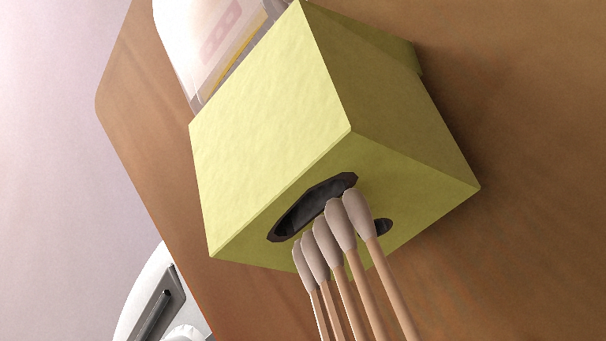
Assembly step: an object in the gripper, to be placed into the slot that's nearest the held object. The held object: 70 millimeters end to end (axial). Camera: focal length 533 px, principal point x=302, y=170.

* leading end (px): x=321, y=215
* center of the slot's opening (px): x=306, y=208
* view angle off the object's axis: 46 degrees
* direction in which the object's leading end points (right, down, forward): [-0.21, -0.62, 0.75]
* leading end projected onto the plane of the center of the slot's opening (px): x=317, y=204
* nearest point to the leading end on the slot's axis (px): x=310, y=219
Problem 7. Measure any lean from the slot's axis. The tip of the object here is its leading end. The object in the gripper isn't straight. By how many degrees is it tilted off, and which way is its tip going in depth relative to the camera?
12°, tip away from the camera
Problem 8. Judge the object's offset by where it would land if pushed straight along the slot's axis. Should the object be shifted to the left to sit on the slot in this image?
Yes
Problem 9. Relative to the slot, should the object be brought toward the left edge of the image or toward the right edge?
It should be brought toward the left edge.
